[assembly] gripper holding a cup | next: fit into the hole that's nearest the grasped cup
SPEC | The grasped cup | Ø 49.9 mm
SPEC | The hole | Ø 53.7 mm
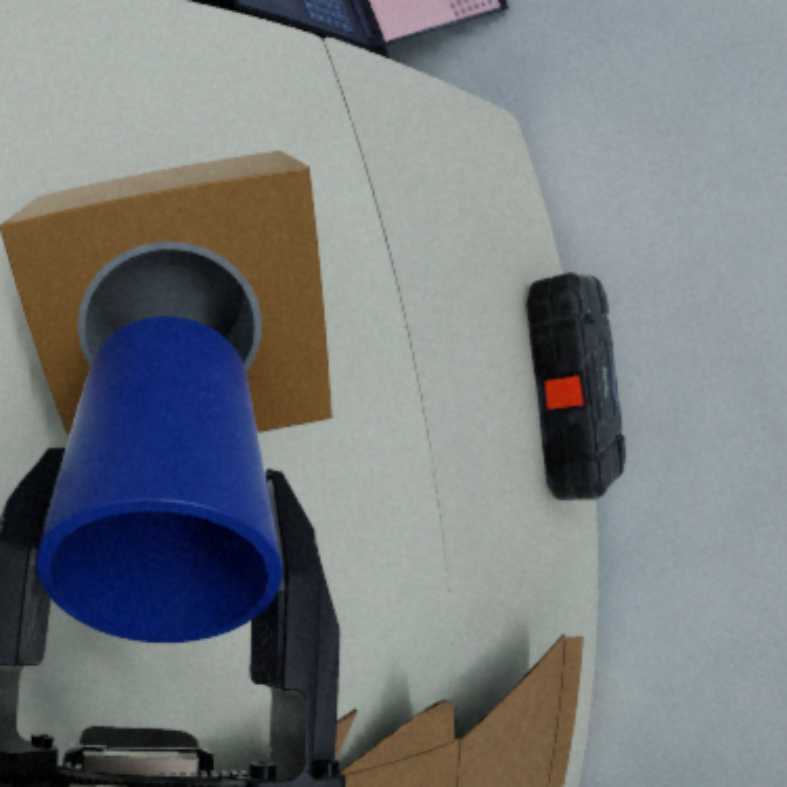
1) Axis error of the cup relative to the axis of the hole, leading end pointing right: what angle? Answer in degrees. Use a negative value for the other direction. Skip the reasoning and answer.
1
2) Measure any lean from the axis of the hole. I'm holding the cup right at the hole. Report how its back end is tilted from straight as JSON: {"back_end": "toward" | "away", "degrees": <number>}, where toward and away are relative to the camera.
{"back_end": "away", "degrees": 2}
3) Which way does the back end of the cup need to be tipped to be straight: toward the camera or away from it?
The back end needs to be tipped toward the camera.
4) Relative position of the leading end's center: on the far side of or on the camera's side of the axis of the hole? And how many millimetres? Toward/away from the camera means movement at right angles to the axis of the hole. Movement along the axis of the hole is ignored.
15.1 mm to the far side
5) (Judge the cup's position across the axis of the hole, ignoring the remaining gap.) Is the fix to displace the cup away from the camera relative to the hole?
No
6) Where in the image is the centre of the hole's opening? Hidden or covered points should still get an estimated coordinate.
(169, 331)
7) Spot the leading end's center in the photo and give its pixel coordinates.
(167, 388)
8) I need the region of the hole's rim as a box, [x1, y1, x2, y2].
[85, 249, 254, 403]
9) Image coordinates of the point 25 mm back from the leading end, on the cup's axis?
(164, 438)
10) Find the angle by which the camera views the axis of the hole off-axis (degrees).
25
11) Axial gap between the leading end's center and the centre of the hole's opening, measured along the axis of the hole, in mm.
9.6 mm
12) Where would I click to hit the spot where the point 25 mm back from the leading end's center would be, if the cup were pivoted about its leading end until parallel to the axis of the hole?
(166, 435)
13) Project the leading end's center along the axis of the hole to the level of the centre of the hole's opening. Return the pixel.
(167, 373)
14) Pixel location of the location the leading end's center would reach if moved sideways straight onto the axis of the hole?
(169, 345)
